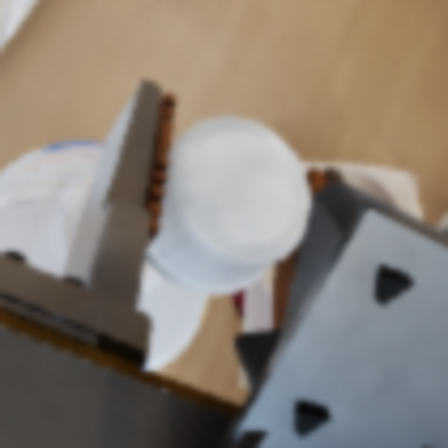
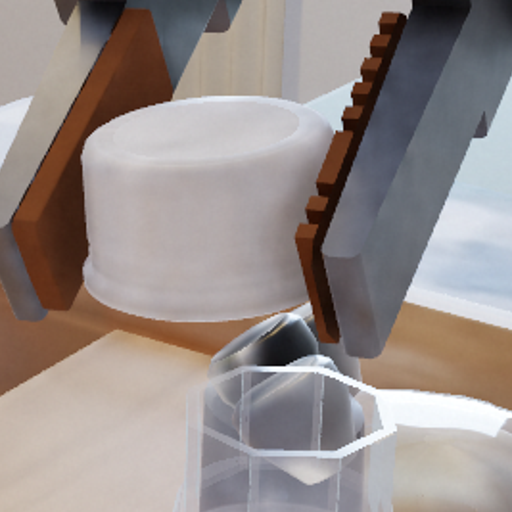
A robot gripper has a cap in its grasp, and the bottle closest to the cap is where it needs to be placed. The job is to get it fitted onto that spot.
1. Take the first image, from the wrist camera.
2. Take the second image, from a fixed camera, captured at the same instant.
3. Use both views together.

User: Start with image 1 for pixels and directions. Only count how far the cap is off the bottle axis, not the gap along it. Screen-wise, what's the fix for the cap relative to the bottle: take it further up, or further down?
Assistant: Take it further up on the screen.
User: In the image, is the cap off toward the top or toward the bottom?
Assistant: Bottom
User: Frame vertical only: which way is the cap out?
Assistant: Toward the bottom
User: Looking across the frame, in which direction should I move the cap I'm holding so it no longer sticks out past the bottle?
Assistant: To the left.
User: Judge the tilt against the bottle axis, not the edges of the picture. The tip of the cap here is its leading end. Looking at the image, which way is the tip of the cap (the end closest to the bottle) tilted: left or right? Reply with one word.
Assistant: left
